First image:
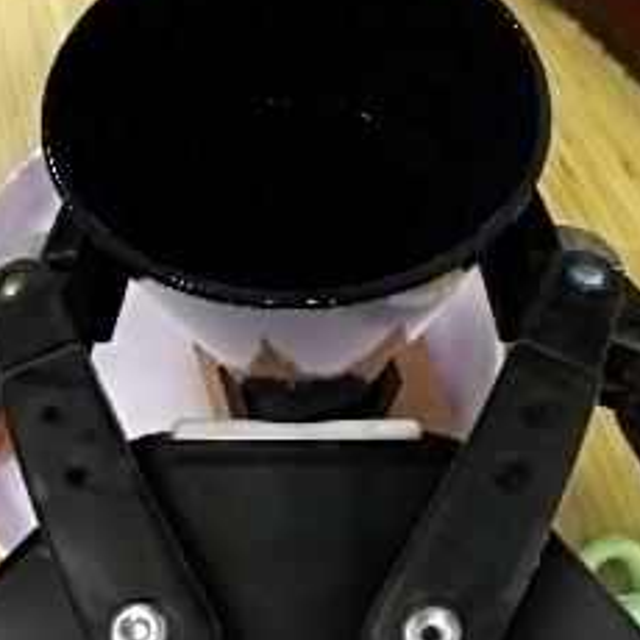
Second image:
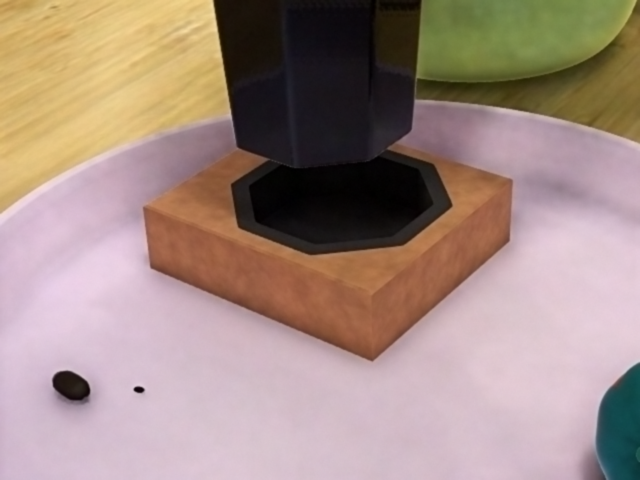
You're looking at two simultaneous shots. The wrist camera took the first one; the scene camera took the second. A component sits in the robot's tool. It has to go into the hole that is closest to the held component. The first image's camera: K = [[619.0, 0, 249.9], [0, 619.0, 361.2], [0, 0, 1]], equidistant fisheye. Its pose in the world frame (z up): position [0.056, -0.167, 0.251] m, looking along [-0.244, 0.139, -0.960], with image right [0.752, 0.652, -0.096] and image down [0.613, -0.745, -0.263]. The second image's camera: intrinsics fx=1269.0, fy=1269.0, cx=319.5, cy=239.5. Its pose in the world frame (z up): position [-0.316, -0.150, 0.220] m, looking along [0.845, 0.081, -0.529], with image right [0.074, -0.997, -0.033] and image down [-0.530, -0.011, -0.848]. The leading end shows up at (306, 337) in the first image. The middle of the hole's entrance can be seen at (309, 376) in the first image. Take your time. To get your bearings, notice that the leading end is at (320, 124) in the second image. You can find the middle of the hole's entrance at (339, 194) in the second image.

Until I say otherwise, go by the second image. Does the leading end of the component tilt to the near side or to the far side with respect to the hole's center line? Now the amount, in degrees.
0°

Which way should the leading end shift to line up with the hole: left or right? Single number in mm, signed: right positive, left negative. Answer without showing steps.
5.1

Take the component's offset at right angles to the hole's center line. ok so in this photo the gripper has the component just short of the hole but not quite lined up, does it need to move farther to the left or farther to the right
farther to the right

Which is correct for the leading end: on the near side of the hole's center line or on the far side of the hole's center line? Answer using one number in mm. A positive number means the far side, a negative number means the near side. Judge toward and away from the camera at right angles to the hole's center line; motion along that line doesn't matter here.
-4.5

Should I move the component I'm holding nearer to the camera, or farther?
I should move it farther.
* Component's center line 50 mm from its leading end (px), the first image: (304, 278)
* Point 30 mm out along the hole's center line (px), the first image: (309, 353)
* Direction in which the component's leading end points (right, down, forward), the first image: [0.10, 0.27, 0.96]
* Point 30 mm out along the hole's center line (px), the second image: (337, 106)
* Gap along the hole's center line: 26.4 mm
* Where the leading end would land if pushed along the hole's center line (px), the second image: (323, 202)
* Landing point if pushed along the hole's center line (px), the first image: (307, 358)

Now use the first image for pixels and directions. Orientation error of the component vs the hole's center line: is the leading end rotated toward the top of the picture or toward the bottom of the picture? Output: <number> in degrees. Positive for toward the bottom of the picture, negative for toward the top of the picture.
0
